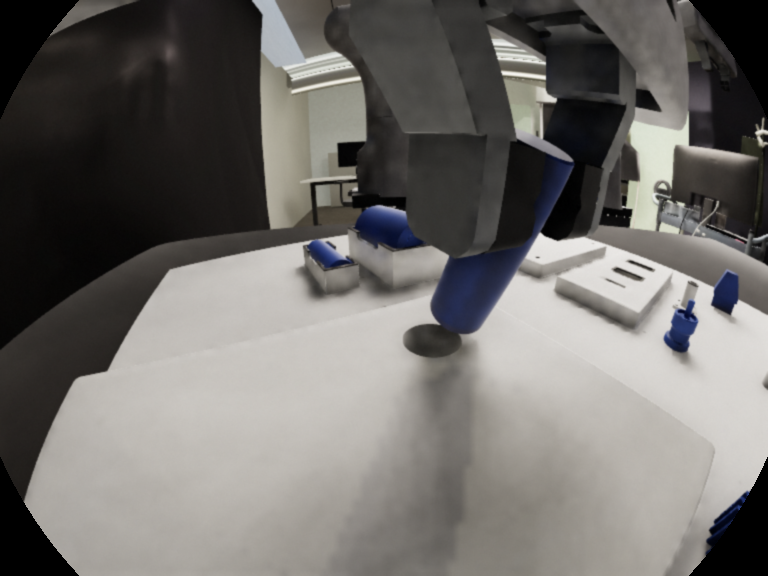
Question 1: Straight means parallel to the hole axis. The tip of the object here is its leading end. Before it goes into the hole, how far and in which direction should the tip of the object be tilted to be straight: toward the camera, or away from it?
20° toward the camera

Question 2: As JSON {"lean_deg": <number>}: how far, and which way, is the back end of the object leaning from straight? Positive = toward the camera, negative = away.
{"lean_deg": 20}

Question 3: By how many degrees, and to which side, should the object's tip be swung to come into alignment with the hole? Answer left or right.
15 degrees, right

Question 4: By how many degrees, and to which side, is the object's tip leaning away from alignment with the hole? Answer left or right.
15 degrees, left

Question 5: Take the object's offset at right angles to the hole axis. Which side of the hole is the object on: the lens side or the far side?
the far side

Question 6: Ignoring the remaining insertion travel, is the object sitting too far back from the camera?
Yes.

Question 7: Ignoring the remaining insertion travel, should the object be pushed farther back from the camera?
No.

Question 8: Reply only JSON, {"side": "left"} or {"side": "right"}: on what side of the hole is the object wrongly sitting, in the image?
{"side": "right"}
